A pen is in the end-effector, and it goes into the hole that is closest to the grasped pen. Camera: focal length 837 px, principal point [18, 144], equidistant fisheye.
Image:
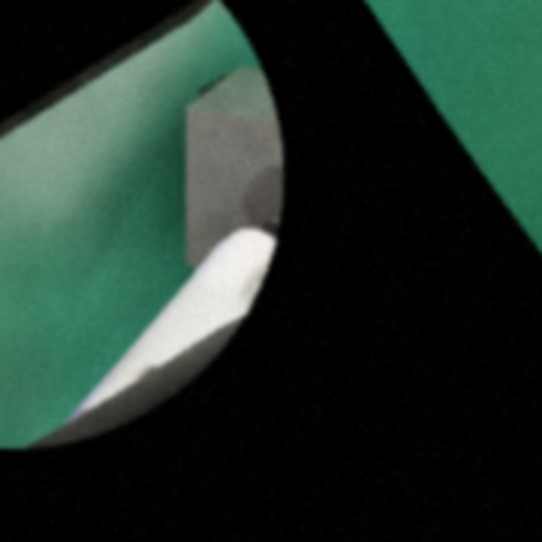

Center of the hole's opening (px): [282, 204]
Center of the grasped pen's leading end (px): [278, 224]
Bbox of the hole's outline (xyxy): [242, 164, 322, 242]
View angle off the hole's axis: 28°
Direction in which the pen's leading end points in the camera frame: [0.54, -0.33, 0.78]
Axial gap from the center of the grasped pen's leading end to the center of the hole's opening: 1.4 mm
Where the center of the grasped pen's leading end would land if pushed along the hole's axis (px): [280, 221]
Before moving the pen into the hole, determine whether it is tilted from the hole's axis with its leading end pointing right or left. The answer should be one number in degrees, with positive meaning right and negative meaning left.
0
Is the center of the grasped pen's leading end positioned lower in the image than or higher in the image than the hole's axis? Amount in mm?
Lower, 4.6 mm
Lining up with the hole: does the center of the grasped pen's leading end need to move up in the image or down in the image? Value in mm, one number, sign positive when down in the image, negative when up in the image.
-4.6
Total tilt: 0°
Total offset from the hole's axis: 4.6 mm
